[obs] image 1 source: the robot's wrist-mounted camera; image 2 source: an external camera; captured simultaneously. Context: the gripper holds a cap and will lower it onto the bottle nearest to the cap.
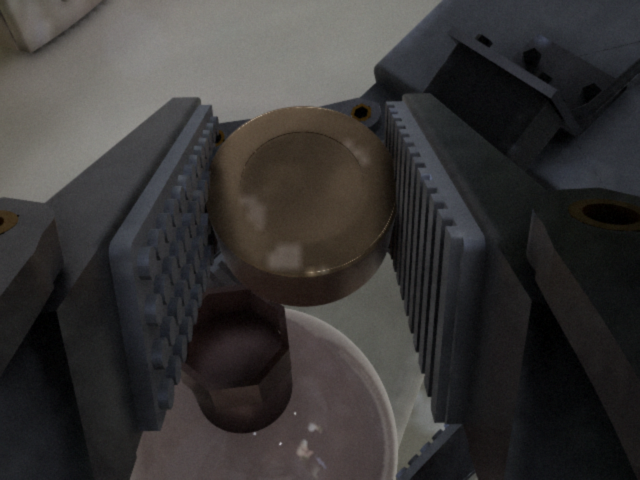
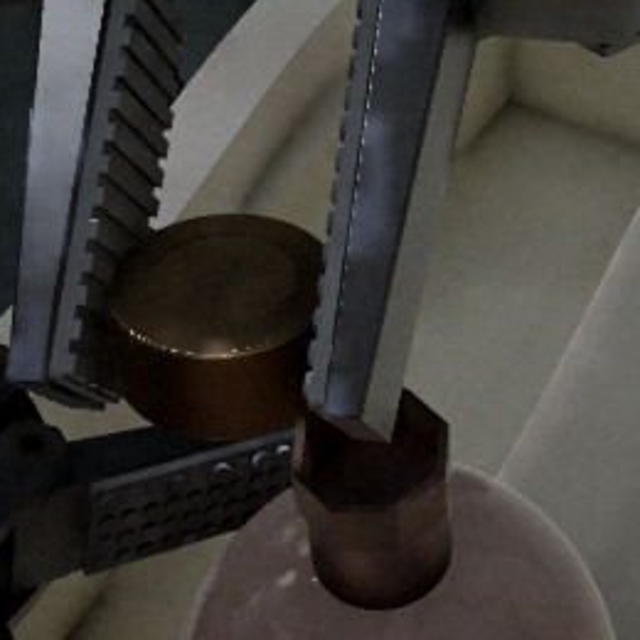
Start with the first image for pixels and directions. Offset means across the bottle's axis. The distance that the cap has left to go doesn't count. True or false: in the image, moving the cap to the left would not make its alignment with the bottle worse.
True

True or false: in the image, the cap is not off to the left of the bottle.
True

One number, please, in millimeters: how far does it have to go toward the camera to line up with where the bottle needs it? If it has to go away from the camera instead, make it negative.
+4.8 mm

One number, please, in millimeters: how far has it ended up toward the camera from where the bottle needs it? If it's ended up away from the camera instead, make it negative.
-4.8 mm

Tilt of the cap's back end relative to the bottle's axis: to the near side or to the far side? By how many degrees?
near side, 10.0°

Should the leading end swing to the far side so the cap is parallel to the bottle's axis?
no
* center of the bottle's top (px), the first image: [230, 334]
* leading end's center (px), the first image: [304, 226]
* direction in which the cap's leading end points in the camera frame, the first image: [0.00, 0.41, 0.91]
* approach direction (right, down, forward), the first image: [0.01, 0.57, 0.82]
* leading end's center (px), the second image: [231, 365]
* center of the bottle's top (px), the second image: [369, 448]
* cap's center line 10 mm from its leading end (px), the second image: [225, 305]
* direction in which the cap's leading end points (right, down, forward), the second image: [-0.02, 0.78, 0.62]
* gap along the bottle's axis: 25.4 mm
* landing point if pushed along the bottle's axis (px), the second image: [254, 477]
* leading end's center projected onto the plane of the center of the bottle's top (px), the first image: [308, 299]
